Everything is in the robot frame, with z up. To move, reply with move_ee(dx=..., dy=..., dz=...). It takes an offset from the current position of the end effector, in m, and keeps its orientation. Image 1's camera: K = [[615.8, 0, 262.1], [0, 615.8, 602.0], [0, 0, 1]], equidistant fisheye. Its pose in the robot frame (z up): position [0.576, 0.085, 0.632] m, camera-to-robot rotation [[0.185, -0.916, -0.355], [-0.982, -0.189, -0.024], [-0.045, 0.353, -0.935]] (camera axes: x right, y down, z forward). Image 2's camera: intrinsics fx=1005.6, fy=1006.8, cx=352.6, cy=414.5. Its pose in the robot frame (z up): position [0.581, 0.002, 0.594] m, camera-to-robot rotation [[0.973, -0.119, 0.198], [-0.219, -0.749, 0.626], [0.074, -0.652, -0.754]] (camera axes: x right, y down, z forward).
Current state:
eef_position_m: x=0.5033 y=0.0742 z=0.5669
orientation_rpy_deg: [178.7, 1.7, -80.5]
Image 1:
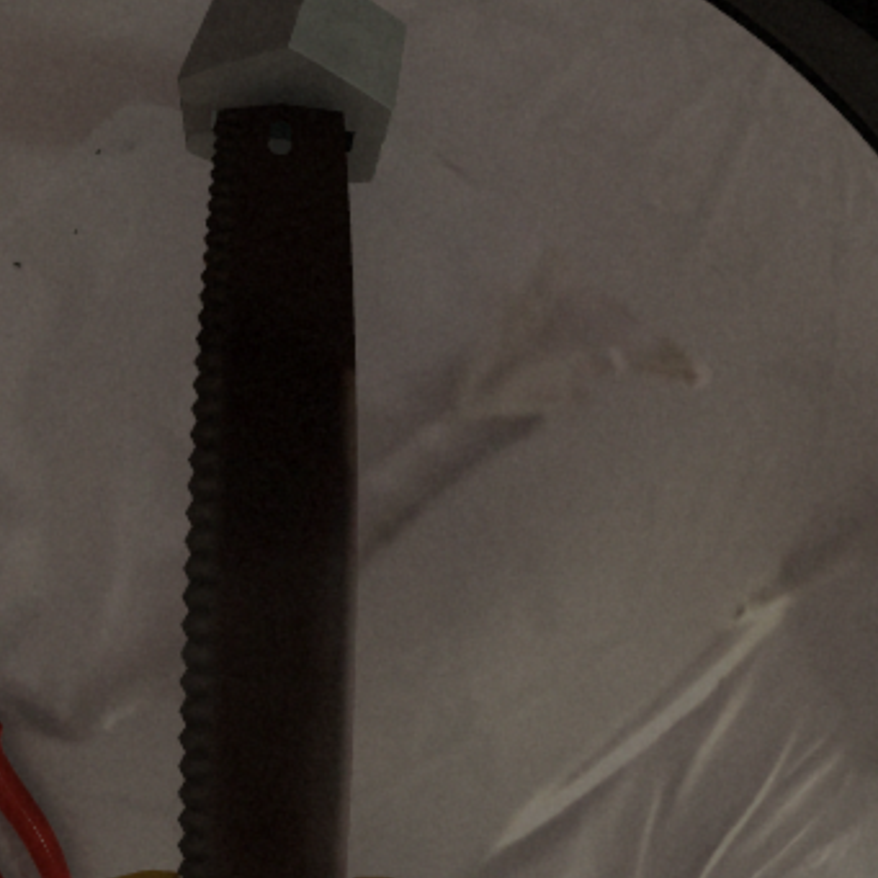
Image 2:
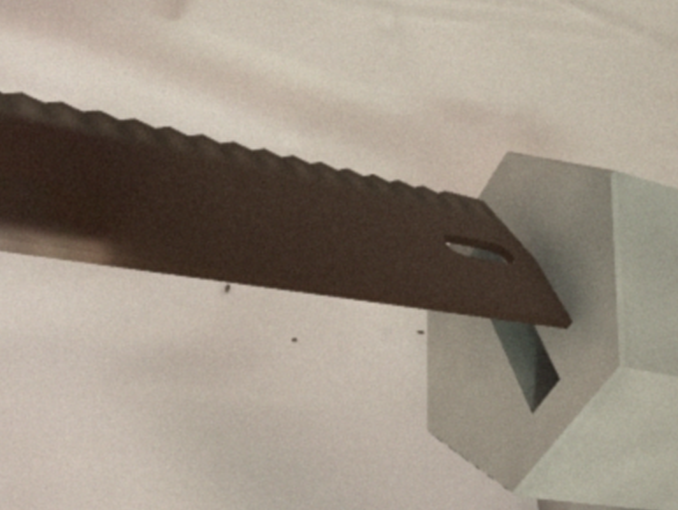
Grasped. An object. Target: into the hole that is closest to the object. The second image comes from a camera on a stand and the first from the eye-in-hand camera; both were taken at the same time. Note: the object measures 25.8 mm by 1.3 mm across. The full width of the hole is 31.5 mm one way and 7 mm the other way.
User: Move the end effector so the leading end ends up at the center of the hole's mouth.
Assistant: move_ee(dx=-0.0018, dy=-0.0004, dz=-0.0093)
